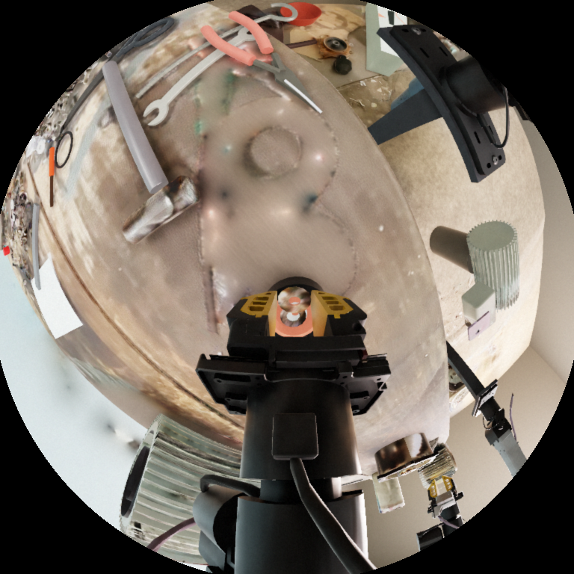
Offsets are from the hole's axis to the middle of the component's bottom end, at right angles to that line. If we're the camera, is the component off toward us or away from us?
toward us
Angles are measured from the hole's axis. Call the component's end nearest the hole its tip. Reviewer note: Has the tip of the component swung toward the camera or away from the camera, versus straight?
The tip has swung 12.3° toward the camera.
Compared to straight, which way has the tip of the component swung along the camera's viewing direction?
Toward the camera
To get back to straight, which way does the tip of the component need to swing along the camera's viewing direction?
Away from the camera
